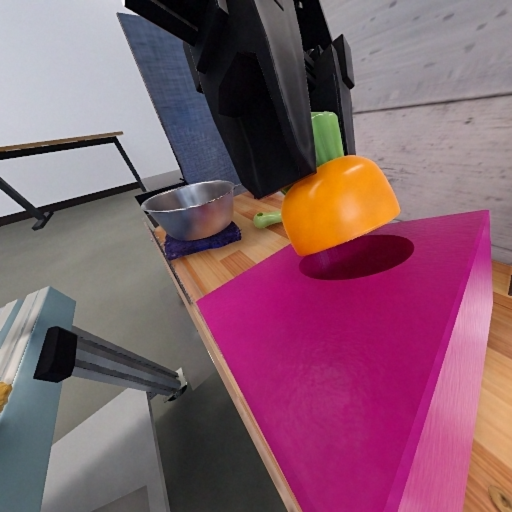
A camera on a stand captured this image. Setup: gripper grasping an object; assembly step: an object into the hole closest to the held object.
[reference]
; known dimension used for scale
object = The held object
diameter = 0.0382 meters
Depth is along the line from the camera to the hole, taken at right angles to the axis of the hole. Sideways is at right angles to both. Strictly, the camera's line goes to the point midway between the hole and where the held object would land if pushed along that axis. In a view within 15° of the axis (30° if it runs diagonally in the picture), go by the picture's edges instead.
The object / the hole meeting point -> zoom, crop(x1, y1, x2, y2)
crop(252, 100, 512, 360)
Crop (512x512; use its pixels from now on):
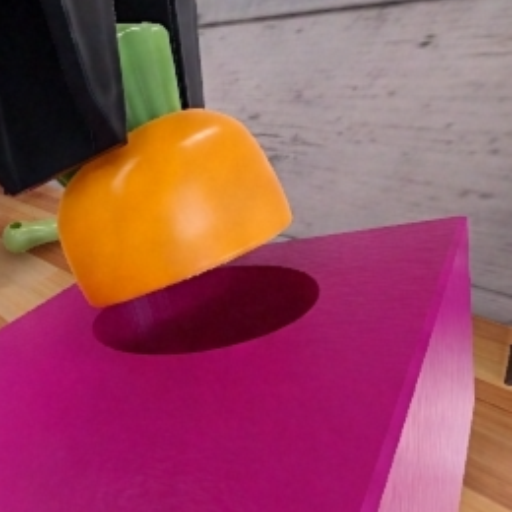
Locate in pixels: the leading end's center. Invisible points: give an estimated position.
[177, 269]
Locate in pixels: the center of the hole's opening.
[185, 303]
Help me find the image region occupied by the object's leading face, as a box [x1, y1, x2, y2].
[92, 222, 294, 309]
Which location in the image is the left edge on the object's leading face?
[93, 305]
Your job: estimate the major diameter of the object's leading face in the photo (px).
220
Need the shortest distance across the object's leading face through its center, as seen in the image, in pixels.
21
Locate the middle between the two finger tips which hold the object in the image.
[112, 169]
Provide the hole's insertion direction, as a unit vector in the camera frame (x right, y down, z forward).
[0.39, 0.89, 0.23]
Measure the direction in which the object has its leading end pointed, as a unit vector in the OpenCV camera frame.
[0.44, 0.90, -0.02]
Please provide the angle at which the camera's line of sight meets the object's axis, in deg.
84.0
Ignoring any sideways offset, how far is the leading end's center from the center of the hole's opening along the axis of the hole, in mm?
7.3 mm
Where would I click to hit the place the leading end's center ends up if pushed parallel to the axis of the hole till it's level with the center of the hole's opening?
[186, 301]
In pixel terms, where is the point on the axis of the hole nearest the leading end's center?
[176, 271]
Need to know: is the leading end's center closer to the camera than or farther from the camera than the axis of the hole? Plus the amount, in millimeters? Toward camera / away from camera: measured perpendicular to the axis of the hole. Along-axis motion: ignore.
0.8 mm farther
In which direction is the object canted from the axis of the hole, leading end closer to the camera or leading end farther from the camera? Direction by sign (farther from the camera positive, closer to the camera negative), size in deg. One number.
-10.9
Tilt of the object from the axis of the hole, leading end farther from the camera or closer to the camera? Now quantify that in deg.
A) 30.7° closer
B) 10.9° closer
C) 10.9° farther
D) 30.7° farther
B
